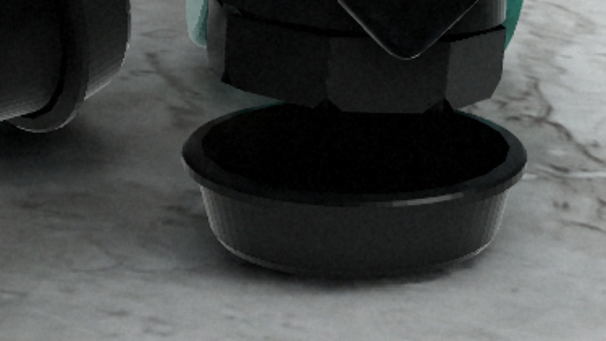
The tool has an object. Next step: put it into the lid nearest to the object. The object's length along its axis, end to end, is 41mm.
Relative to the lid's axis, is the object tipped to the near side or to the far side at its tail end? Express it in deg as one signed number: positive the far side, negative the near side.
2
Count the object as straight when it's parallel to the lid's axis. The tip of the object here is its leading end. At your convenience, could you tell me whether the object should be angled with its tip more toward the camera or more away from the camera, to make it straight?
Away
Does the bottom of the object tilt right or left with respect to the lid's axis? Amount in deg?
4° left
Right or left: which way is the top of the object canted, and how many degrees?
Right, 4 degrees
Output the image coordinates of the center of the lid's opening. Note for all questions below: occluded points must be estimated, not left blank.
(357,144)
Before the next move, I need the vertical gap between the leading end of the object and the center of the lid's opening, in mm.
7.6
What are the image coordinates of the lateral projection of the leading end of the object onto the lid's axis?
(358,76)
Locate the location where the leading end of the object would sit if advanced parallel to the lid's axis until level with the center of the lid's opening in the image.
(351,144)
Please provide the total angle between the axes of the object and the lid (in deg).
5
